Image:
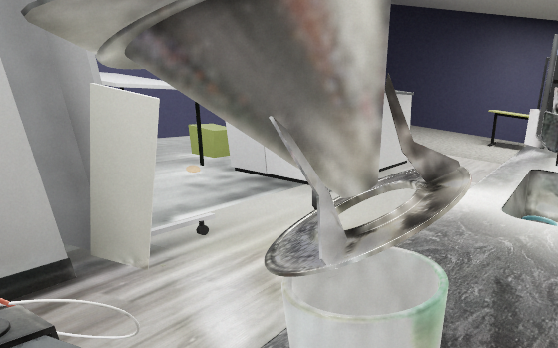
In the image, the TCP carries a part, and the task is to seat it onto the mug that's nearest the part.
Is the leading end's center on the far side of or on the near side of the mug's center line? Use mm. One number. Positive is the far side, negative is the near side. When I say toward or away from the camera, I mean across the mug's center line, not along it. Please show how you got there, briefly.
Leading end at [371, 211], mug at [370, 274]
Gap along the axis ≈ 34.3 mm
Pushed straight on, it lands at [370, 276]
Its miss has a component of 1.3 px to the near side
Scale that way ≈ 0.92 px/mm
Offset = 1.3 / 0.92 = 1.4 mm
Answer: -1.4
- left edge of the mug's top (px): [283, 275]
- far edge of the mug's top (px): [370, 243]
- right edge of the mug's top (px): [448, 274]
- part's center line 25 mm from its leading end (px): [346, 162]
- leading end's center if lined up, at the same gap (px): [371, 210]
